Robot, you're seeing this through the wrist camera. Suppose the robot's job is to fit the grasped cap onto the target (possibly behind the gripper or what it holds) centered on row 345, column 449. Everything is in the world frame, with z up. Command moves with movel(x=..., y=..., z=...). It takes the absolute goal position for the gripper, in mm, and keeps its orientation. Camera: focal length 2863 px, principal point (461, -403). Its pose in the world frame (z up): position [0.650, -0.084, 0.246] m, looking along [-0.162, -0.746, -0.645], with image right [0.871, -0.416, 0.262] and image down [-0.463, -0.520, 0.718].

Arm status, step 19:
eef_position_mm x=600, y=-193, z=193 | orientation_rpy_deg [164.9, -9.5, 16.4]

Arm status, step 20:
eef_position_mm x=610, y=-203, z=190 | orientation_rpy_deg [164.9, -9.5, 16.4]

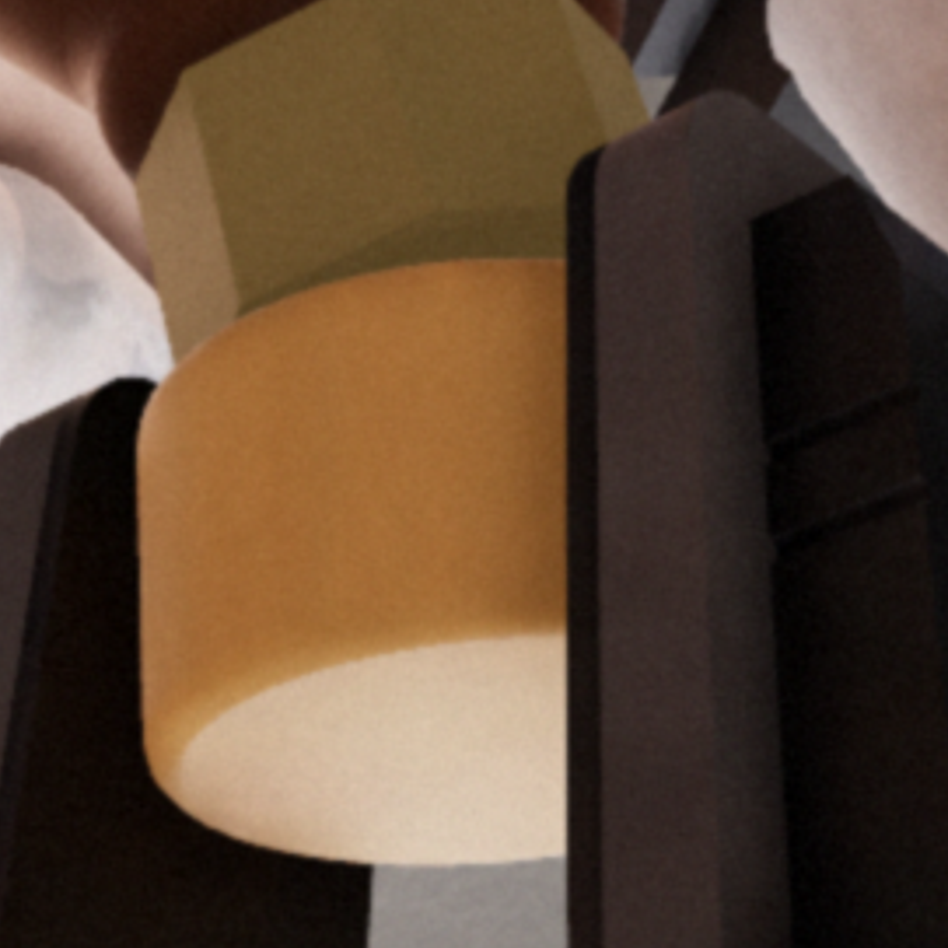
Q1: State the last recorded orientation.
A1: [164.9, -9.5, 16.4]
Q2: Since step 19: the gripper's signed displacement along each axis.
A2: x=10, y=-10, z=-3
